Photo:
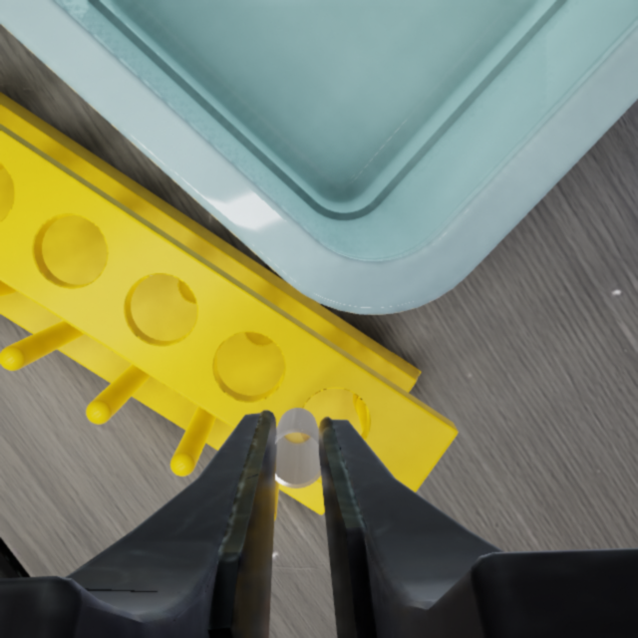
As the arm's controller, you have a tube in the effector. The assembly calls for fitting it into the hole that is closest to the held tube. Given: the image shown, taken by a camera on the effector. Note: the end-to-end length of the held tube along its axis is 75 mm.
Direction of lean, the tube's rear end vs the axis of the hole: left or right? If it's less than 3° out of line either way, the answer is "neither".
neither

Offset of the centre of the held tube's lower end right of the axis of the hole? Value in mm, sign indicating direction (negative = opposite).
-12

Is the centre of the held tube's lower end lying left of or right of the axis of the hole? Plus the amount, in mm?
Left, 12 mm

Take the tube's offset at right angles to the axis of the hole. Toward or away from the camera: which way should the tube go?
Away from the camera

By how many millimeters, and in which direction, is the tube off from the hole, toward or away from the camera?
1 mm toward the camera

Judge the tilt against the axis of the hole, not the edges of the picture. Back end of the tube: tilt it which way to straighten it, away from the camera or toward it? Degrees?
Away from the camera, 12°

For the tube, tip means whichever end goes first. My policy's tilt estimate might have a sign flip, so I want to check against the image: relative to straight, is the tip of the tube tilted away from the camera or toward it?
The tip is tilted away from the camera.

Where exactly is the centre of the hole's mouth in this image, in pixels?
x=334, y=422

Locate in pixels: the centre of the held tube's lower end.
x=297, y=425

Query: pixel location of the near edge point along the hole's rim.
x=332, y=388

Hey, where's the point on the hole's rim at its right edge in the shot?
x=369, y=419

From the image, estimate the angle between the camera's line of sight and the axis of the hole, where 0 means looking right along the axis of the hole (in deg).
17°

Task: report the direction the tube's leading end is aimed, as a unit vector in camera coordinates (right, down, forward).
[-0.03, 0.06, 1.00]

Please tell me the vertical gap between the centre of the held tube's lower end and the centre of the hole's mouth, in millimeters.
4 mm

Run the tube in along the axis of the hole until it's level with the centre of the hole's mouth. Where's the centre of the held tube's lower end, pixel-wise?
x=297, y=421

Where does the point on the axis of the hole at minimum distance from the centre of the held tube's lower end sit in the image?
x=335, y=426

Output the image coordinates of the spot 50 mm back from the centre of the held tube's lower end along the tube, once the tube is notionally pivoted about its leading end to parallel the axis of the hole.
x=297, y=486
